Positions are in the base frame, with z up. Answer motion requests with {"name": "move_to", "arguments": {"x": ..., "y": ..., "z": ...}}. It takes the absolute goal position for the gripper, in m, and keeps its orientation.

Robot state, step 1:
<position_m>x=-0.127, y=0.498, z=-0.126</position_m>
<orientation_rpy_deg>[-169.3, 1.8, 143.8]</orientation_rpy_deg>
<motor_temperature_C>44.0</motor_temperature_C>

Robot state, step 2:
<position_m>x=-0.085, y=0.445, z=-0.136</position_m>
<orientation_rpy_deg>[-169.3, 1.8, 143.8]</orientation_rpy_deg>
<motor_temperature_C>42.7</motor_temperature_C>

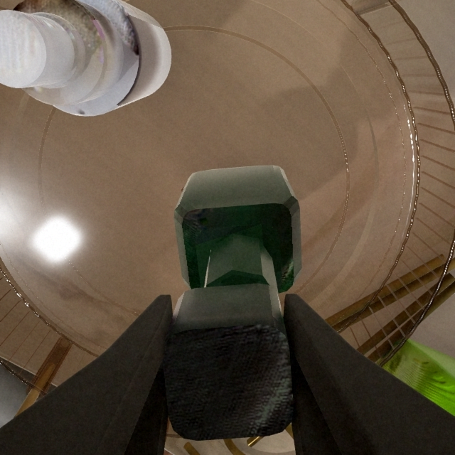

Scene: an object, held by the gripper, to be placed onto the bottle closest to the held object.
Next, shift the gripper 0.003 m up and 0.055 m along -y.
{"name": "move_to", "arguments": {"x": -0.085, "y": 0.390, "z": -0.133}}
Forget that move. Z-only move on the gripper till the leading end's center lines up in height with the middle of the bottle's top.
{"name": "move_to", "arguments": {"x": -0.085, "y": 0.445, "z": -0.143}}
